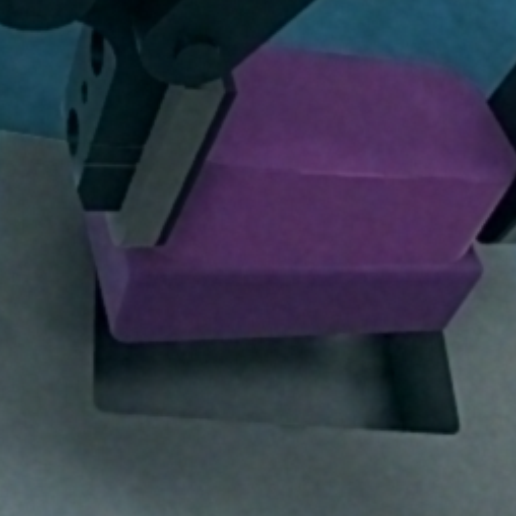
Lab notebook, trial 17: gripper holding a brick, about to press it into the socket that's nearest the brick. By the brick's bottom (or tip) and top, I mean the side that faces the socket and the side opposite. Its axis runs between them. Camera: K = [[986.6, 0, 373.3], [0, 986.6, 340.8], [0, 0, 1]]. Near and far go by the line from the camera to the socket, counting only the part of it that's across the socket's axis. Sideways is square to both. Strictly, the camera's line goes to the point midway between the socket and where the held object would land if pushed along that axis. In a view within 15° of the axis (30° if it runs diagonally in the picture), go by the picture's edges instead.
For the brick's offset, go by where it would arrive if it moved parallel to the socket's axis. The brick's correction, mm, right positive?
9 mm
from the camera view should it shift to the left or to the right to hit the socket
to the right
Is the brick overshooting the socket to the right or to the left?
left
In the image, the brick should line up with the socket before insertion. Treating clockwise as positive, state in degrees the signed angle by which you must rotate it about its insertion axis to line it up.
+9°
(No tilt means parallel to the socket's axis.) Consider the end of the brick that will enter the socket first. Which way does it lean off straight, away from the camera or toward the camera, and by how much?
Toward the camera, 6°
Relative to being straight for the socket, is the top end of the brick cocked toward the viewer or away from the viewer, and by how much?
Away from the viewer, 6°
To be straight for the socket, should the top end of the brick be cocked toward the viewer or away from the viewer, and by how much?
Toward the viewer, 6°
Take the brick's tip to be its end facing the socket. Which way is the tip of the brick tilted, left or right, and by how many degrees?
Right, 4 degrees
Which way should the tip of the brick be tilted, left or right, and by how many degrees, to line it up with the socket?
Left, 4 degrees
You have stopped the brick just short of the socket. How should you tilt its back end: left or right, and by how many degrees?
Right, 4°
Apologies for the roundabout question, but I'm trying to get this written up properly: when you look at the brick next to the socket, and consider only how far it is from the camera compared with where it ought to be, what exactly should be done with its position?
Move it closer to the camera
